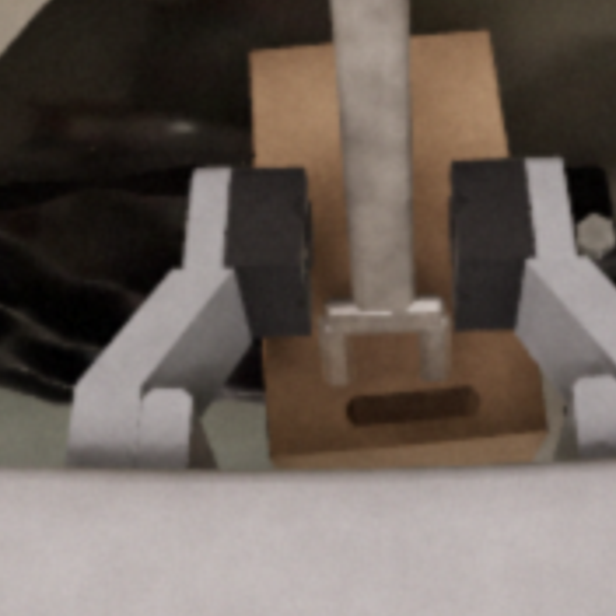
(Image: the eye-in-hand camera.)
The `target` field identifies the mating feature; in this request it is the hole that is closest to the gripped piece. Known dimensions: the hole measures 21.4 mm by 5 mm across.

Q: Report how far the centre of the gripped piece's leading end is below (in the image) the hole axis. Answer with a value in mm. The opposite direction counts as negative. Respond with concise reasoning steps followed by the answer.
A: Leading end at [387, 380], hole at [413, 406]
Gap along the axis ≈ 1.1 mm
Pushed straight in, it lands at [387, 381]
Its miss has a component of 24.7 px up in the image
Scale that way ≈ 6.07 px/mm
Offset = 24.7 / 6.07 = 4.1 mm
Final answer: -4.1

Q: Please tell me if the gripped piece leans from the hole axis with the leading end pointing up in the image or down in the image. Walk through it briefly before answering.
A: Leading end at [387, 380]
50 mm back along its center line: [376, 139]
If it were straight, that would be at [379, 270]
The difference has a component of 144.0 px up in the image
At about 7.52 px/mm, that's 144.0 / 7.52 = 19.1 mm
Its back end leans asin(19.1 / 50) = 22° that way, so its leading end points down in the image
Final answer: Down

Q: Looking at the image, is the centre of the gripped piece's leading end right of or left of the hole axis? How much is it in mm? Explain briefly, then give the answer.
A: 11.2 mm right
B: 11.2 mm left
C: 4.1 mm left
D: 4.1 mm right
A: Leading end at [387, 380], hole at [413, 406]
Gap along the axis ≈ 1.1 mm
Pushed straight in, it lands at [387, 381]
Its miss has a component of 25.7 px left
Scale that way ≈ 6.32 px/mm
Offset = 25.7 / 6.32 = 4.1 mm
Final answer: C

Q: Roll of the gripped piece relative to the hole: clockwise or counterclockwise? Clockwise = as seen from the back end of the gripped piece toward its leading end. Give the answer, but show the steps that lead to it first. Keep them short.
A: Across its leading end, its midline runs from [324, 382] to [450, 377]
Matched to the hole, that would run from [324, 385] to [450, 374]
So it's rolled about 3° clockwise
Final answer: Clockwise

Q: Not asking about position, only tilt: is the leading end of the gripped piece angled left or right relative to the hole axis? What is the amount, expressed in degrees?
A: 0°
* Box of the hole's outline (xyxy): [344, 384, 482, 427]
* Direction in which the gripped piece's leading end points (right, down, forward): [0.04, 0.77, 0.64]
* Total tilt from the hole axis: 23°
